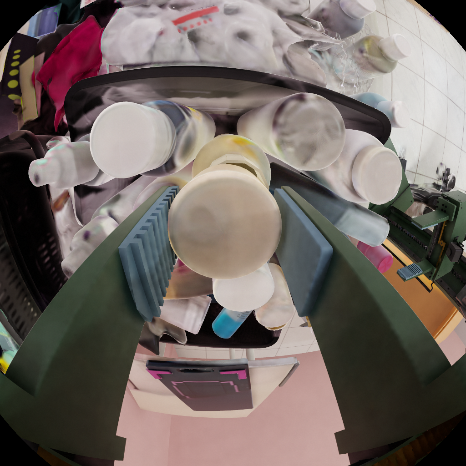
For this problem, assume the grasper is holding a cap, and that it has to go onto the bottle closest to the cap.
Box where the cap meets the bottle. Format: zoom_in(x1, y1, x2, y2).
zoom_in(100, 140, 280, 320)
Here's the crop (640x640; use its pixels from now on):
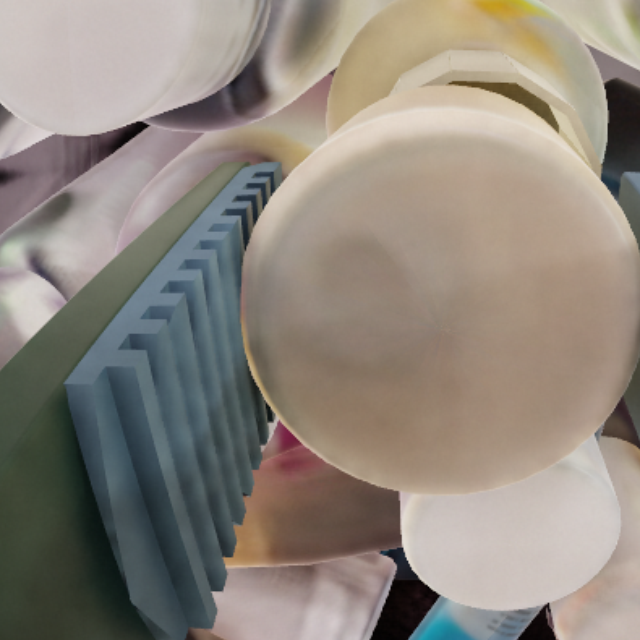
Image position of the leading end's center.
(446, 235)
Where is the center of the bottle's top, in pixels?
(479, 192)
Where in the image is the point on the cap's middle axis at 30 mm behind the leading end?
(448, 320)
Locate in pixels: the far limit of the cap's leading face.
(461, 370)
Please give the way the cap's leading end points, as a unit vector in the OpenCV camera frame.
[-0.04, -0.39, 0.92]
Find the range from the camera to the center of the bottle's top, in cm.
9.9 cm
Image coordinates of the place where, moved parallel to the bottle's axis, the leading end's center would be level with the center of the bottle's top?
(446, 224)
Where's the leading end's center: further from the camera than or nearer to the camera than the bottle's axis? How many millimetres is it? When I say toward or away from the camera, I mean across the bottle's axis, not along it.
further, 4.1 mm
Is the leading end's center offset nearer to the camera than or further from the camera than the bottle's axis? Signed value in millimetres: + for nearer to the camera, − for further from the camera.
-4.1
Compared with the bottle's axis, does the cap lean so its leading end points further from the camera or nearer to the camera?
further
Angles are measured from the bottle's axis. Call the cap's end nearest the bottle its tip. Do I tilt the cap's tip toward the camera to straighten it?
Yes.
